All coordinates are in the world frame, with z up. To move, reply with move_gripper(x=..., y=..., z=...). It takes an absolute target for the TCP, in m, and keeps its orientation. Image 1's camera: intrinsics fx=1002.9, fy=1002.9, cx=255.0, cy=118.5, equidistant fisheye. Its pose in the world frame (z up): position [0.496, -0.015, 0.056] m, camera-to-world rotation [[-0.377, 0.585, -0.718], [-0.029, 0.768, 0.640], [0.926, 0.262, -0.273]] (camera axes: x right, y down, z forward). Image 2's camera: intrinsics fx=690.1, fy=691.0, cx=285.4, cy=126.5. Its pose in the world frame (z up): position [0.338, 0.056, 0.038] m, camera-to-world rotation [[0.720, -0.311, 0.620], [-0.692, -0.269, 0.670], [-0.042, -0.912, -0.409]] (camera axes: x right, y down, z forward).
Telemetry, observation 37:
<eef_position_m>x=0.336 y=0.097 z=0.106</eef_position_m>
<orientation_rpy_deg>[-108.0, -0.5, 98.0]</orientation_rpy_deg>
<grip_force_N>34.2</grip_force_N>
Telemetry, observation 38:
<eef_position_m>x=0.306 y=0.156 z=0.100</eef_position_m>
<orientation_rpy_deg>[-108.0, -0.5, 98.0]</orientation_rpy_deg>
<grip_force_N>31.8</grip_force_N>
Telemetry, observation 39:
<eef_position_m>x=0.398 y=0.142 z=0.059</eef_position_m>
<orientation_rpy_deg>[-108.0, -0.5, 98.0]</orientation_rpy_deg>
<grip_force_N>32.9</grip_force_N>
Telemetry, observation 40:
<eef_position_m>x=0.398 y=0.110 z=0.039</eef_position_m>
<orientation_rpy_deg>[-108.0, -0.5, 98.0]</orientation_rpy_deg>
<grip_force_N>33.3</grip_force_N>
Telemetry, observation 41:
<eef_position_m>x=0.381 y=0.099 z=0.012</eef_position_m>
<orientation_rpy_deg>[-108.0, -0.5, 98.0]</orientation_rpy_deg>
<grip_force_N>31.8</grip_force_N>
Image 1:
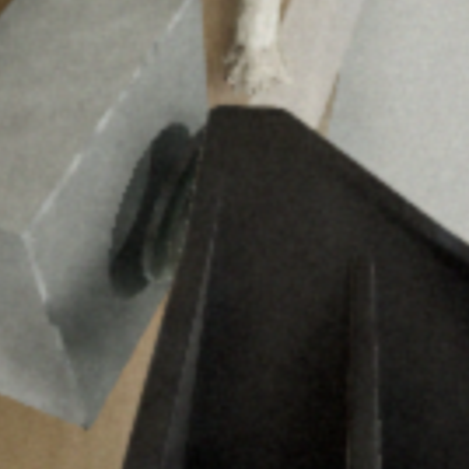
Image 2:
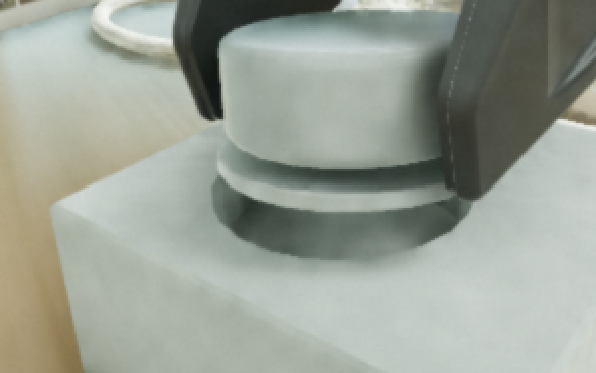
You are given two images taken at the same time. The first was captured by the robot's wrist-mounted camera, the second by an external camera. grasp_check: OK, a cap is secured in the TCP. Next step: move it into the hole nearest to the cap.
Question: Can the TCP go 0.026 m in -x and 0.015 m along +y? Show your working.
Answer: Now at x=0.381 y=0.099 z=0.012
Move by x=-0.026 y=0.015 z=0.000
x: 0.381 - 0.026 = 0.355
y: 0.099 + 0.015 = 0.114
z: 0.012 + 0.000 = 0.012
Answer: move_gripper(x=0.355, y=0.114, z=0.012)
